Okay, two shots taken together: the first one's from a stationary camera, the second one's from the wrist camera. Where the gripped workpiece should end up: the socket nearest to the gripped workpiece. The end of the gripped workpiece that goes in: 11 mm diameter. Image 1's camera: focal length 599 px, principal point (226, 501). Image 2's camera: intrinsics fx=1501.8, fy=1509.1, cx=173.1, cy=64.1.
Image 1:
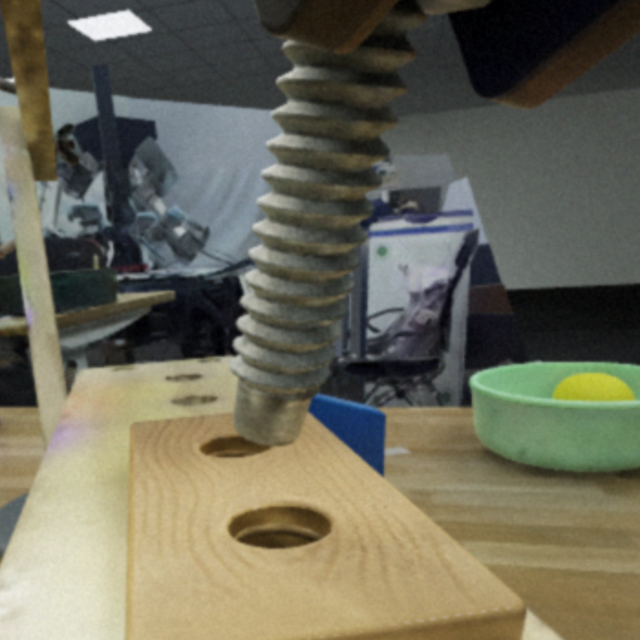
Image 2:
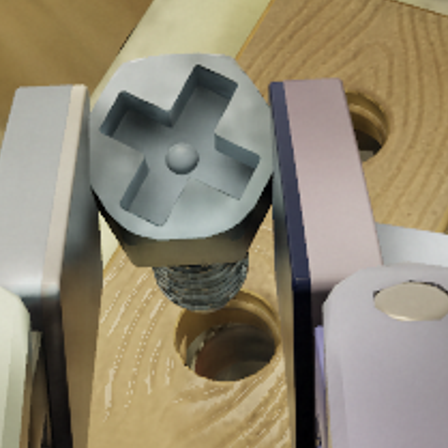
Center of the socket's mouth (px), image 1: (279, 524)
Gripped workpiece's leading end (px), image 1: (265, 431)
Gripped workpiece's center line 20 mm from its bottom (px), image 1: (302, 262)
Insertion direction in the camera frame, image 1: [0.06, 0.92, 0.38]
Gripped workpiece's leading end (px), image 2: (203, 281)
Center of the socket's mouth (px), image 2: (227, 333)
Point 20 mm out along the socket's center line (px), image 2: (213, 248)
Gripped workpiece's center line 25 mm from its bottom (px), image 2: (193, 223)
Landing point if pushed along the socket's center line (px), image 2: (213, 335)
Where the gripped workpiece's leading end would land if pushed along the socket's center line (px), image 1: (269, 528)
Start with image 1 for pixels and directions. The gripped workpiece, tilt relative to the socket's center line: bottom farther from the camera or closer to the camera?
Farther
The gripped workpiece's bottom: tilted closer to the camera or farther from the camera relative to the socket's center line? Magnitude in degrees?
13 degrees farther
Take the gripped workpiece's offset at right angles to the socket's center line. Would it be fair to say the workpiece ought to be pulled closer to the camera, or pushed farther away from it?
pushed
